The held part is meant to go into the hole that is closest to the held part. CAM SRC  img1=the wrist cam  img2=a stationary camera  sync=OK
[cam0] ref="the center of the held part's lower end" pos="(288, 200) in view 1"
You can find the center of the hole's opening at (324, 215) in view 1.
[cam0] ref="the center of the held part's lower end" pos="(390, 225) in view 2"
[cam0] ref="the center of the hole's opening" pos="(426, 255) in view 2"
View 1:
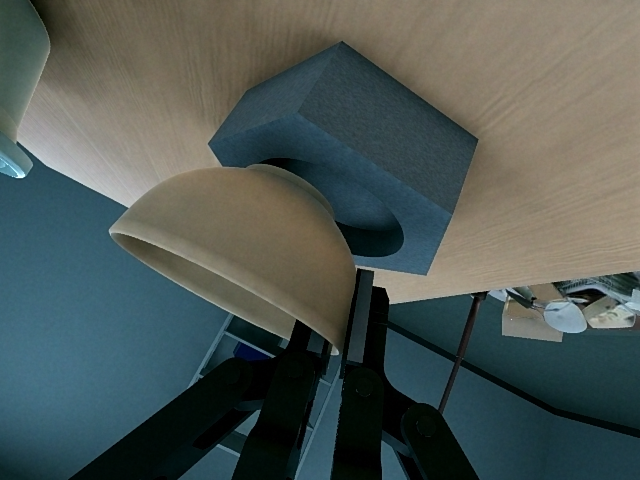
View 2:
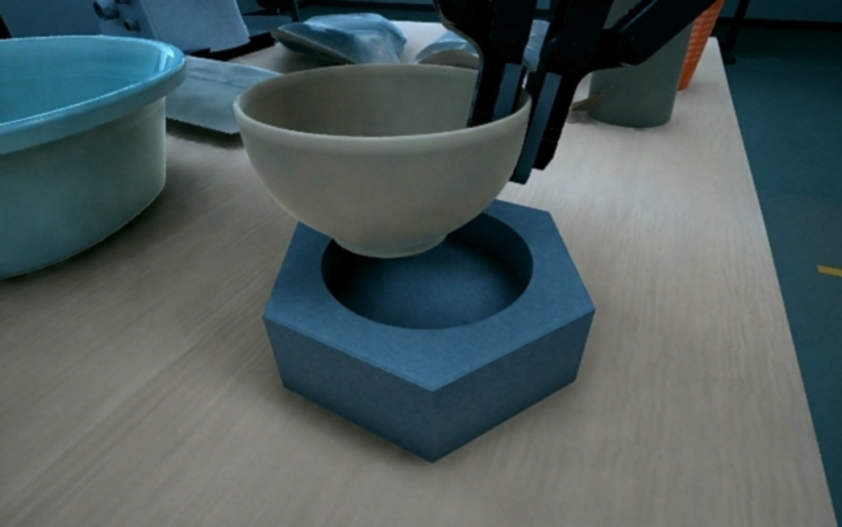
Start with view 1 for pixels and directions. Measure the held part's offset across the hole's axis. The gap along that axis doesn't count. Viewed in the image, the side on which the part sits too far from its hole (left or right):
Left

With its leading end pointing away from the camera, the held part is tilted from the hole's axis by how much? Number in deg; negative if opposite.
3

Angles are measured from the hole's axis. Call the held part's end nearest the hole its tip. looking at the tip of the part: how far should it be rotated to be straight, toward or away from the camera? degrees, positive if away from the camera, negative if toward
-3°

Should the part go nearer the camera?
No
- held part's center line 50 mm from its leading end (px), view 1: (233, 294)
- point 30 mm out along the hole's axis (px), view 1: (297, 267)
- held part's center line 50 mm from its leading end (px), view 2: (385, 99)
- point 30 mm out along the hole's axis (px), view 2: (426, 185)
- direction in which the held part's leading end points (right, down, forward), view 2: [0.00, 0.83, 0.56]
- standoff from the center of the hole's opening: 5.2 mm
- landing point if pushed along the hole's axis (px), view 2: (391, 236)
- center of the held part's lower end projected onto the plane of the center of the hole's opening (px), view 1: (293, 191)
